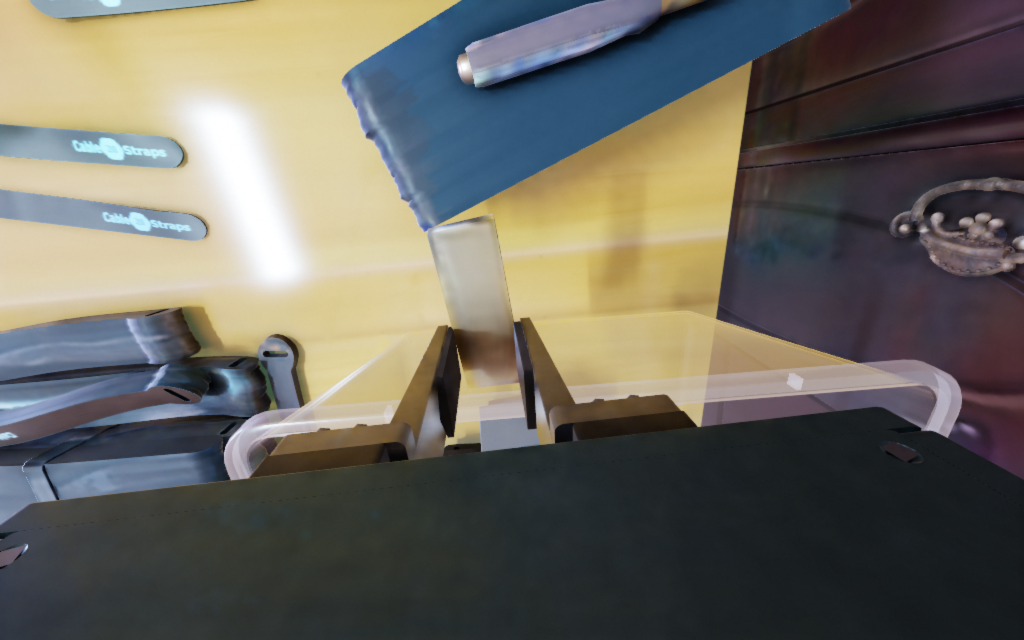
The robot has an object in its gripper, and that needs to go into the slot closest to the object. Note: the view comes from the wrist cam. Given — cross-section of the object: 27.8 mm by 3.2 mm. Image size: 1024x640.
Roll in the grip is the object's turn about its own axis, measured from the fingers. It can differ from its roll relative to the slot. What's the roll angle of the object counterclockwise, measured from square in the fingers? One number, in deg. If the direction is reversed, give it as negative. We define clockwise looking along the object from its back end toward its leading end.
0
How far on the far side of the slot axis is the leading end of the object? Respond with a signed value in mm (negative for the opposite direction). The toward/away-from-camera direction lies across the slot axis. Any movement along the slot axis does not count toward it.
2.7
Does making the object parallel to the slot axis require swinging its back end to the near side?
Yes
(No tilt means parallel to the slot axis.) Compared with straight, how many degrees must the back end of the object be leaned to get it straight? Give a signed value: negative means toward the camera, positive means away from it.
-4°
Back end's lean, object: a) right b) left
a
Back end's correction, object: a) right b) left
b
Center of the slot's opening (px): [517, 453]
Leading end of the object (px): [496, 384]
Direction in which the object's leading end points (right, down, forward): [0.11, 0.74, 0.66]
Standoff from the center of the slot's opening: 78.3 mm
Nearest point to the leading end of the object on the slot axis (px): [492, 390]
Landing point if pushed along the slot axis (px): [520, 447]
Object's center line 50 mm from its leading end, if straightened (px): [471, 314]
